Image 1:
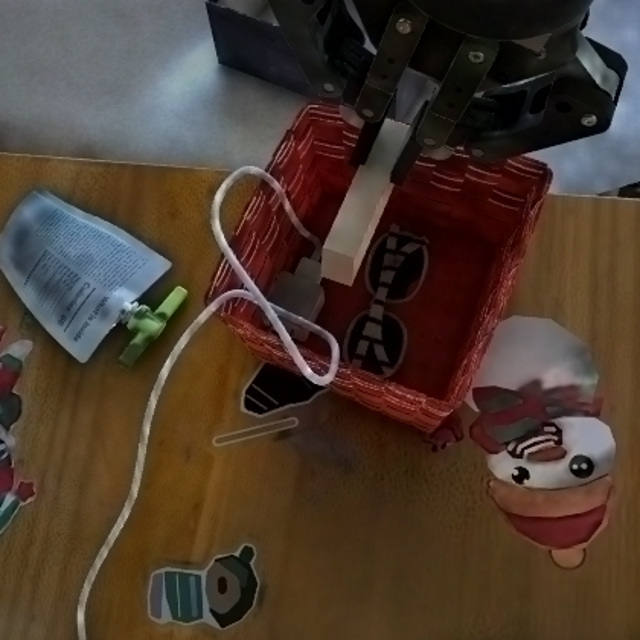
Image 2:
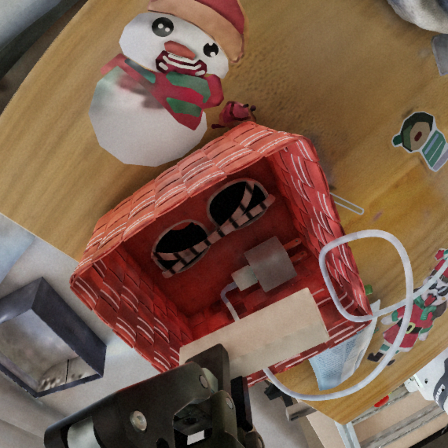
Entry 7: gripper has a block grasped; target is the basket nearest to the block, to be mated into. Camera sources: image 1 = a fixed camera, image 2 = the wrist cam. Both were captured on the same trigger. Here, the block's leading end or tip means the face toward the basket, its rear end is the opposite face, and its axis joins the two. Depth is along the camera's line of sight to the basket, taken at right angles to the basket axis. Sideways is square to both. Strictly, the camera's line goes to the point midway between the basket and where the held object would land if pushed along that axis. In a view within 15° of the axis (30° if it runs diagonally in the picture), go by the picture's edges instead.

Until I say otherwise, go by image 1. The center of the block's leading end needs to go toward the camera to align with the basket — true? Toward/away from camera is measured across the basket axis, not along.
Yes

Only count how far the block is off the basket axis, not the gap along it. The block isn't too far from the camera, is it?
Yes, it is.

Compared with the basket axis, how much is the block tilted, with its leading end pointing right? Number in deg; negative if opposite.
-5

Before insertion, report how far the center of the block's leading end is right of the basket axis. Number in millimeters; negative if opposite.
-5.9

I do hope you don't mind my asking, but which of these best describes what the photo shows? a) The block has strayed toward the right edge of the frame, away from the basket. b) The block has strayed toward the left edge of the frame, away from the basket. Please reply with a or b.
b

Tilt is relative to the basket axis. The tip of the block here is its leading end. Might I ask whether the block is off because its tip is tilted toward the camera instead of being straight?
Yes

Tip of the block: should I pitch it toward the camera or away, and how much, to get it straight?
Away, 6°
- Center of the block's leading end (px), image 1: (364, 216)
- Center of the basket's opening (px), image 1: (376, 244)
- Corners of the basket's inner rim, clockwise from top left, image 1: (308, 101), (549, 178), (455, 409), (204, 309)
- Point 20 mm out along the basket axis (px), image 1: (377, 225)
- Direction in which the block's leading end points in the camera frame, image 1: [0.04, 0.39, 0.92]
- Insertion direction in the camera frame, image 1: [0.12, 0.29, 0.95]
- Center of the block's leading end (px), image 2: (247, 327)
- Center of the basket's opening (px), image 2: (239, 295)
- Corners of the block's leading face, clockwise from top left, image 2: (179, 347), (307, 286), (317, 306), (194, 362)
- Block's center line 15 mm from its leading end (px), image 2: (250, 348)
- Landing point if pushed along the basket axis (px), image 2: (239, 308)
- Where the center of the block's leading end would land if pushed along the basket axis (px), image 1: (364, 231)

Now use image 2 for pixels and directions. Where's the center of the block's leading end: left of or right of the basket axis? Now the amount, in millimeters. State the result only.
2.7 mm left

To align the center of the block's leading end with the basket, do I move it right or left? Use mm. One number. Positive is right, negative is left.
2.7
